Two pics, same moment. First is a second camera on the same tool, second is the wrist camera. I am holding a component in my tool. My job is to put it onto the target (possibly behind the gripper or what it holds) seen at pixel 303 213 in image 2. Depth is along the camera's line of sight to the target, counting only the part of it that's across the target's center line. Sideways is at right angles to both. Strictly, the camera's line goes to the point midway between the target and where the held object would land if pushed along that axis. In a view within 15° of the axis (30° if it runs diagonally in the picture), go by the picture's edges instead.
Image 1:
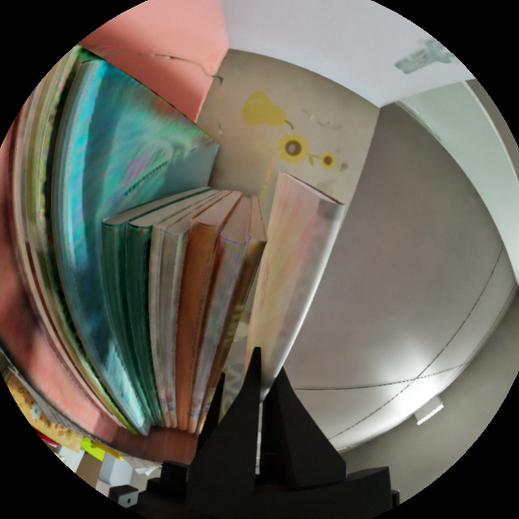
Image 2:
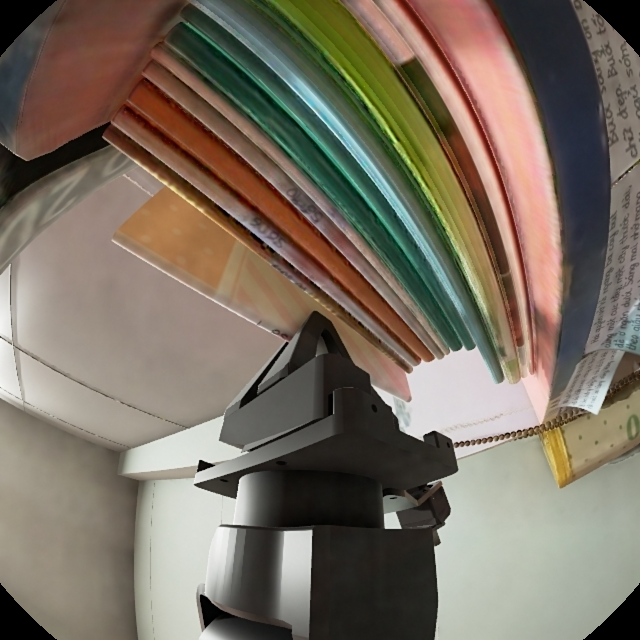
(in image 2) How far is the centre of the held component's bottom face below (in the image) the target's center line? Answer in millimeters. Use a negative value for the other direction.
+26.0

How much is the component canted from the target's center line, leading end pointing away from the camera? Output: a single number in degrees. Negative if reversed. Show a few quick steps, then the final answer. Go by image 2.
Leading end at (303, 259)
10 mm back along its center line: (294, 268)
If it were straight, that would be at (293, 266)
The difference has a component of 0.1 px away from the camera
At about 0.59 px/mm, that's 0.1 / 0.59 = 0.2 mm
Its rear end leans asin(0.2 / 10) = 1° that way, so its leading end points towards the camera
=> -1

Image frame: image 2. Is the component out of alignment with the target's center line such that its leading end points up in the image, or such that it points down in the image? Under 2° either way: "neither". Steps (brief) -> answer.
Leading end at (303, 259)
10 mm back along its center line: (294, 268)
If it were straight, that would be at (293, 266)
The difference has a component of 2.0 px down in the image
At about 1.34 px/mm, that's 2.0 / 1.34 = 1.5 mm
Its rear end leans asin(1.5 / 10) = 9° that way, so its leading end points up in the image
=> Up

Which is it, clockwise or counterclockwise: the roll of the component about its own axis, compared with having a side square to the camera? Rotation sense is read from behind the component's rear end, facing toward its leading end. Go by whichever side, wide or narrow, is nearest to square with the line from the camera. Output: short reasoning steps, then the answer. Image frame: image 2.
Across its leading end, its midline runs from (178, 175) to (392, 325)
Square to the camera, that would run from (206, 165) to (396, 356)
So it's rolled about 22° clockwise
=> Clockwise

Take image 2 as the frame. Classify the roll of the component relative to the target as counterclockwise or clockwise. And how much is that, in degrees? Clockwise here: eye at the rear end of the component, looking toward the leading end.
Counterclockwise, 5°

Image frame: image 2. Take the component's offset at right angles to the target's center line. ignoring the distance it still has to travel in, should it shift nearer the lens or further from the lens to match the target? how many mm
nearer the lens, 9.2 mm

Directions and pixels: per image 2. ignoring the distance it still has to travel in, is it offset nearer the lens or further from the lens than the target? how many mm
further from the lens, 9.2 mm

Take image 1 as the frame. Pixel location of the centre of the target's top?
(224, 323)

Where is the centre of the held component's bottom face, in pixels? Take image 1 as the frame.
(258, 310)

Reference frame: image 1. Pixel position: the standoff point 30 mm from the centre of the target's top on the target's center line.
(256, 330)

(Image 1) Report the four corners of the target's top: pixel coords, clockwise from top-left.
(258, 195), (271, 242), (200, 434), (216, 337)

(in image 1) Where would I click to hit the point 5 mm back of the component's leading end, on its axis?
(264, 310)

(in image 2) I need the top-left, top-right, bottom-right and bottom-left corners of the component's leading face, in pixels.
(114, 232), (212, 150), (376, 274), (412, 400)

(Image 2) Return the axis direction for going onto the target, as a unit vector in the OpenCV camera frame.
[0.78, -0.44, -0.45]

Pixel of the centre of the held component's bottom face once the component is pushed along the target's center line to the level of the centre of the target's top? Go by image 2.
(329, 241)

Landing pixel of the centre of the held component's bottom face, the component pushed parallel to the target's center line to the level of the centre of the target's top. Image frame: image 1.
(230, 303)

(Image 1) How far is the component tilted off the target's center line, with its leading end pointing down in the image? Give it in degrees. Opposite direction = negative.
+4

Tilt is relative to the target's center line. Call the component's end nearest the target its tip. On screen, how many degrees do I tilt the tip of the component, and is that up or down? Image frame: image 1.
4°, up
